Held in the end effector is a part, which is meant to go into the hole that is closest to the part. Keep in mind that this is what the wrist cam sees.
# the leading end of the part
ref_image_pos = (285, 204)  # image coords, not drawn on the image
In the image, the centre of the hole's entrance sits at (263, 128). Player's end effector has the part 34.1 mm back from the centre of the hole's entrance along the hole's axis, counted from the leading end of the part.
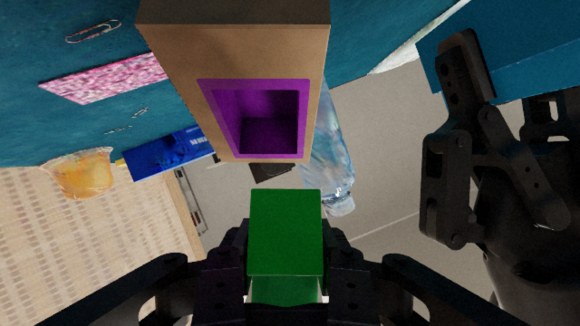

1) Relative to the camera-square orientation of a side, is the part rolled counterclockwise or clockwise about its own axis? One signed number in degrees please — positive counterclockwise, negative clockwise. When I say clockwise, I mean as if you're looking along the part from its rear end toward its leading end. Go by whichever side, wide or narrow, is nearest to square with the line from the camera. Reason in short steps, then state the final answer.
Across its leading end, its midline runs from (256, 204) to (313, 204)
Square to the camera, that would run from (256, 204) to (313, 204)
So it's rolled about 0°
Final answer: 0
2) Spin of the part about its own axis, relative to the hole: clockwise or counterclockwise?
Clockwise
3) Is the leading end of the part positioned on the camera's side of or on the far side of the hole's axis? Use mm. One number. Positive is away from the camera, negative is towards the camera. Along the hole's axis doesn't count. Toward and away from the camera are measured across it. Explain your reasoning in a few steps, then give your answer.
Leading end at (285, 204), hole at (263, 128)
Gap along the axis ≈ 34.1 mm
Pushed straight in, it lands at (286, 146)
Its miss has a component of 17.0 px away from the camera
Scale that way ≈ 0.8 px/mm
Offset = 17.0 / 0.8 = 21.2 mm
Final answer: 21.2
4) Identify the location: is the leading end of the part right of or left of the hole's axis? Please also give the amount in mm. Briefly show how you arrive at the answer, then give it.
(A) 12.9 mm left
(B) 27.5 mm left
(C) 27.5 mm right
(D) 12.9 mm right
Leading end at (285, 204), hole at (263, 128)
Gap along the axis ≈ 34.1 mm
Pushed straight in, it lands at (286, 146)
Its miss has a component of 23.6 px right
Scale that way ≈ 1.83 px/mm
Offset = 23.6 / 1.83 = 12.9 mm
Final answer: D
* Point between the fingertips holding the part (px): (285, 240)
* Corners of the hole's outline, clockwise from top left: (210, 89), (299, 90), (297, 154), (239, 153)
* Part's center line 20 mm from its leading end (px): (285, 242)
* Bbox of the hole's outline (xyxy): [210, 89, 299, 154]
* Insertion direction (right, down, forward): [0.01, -0.93, 0.36]
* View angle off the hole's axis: 62°
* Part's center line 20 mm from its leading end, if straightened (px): (284, 242)
